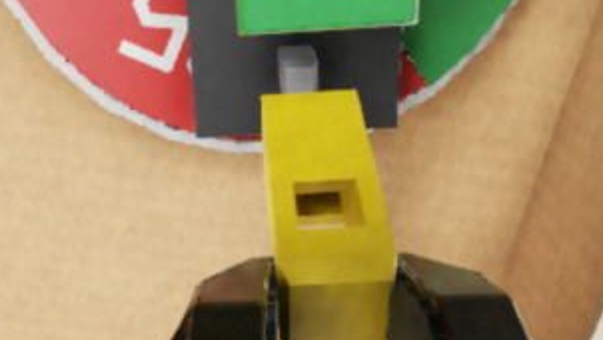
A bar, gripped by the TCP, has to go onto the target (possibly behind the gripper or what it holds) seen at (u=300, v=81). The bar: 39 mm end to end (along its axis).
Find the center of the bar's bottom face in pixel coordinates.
[308, 131]

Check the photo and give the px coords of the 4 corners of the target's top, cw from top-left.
[283, 65], [316, 64], [316, 96], [284, 98]

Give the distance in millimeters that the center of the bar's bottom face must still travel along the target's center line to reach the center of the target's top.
25.4 mm

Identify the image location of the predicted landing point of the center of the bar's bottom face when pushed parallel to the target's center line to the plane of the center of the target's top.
[296, 83]

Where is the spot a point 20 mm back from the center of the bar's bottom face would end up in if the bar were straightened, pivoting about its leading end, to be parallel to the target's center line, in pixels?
[320, 182]

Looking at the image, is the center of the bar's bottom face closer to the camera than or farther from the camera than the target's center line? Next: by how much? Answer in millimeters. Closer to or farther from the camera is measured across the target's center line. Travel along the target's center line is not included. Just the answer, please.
0.1 mm farther

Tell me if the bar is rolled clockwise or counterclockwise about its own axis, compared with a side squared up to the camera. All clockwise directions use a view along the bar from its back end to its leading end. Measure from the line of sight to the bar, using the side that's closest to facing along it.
Clockwise

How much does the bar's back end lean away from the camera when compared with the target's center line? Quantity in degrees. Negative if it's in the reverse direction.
15

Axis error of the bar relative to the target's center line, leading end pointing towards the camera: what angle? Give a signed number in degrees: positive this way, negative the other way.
15

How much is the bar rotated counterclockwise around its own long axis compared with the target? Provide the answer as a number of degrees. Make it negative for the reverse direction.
0

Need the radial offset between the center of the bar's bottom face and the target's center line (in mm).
0.8
